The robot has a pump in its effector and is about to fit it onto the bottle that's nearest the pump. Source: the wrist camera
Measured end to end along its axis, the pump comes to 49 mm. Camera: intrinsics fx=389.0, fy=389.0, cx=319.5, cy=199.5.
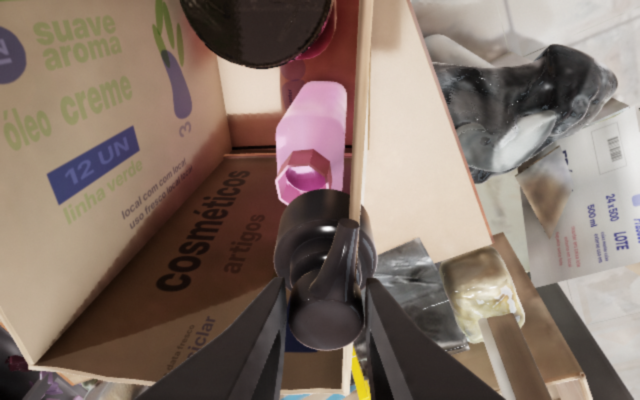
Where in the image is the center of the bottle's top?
[302, 188]
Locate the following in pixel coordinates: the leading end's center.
[325, 229]
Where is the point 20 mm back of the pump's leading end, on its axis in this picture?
[325, 261]
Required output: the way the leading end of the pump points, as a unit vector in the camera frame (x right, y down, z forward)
[0.00, -0.47, 0.88]
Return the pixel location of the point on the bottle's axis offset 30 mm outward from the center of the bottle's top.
[294, 218]
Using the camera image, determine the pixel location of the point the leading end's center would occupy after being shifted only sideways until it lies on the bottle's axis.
[285, 250]
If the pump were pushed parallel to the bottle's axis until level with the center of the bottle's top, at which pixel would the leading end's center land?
[333, 170]
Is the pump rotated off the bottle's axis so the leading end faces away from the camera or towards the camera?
Away
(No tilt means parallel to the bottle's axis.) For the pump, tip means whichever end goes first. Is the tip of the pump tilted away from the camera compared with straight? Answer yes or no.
yes
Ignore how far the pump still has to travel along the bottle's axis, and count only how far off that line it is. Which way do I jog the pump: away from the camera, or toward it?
away
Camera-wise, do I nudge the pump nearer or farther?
farther
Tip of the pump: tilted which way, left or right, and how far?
4° to the left
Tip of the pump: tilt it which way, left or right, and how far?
4° to the right
